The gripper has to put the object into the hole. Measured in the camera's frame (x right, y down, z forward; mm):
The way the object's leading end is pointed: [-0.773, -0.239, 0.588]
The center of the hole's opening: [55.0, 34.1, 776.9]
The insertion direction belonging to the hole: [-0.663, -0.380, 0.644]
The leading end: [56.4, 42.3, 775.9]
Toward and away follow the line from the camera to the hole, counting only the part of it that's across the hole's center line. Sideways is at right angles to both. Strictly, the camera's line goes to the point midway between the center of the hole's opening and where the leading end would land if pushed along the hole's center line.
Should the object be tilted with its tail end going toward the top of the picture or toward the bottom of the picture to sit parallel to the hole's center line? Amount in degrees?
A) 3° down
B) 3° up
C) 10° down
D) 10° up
C
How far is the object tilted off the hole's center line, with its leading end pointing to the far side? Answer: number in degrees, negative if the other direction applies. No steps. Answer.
-3
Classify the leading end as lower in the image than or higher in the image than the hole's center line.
Lower
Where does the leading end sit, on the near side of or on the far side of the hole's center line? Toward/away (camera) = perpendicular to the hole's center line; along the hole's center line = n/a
Far side
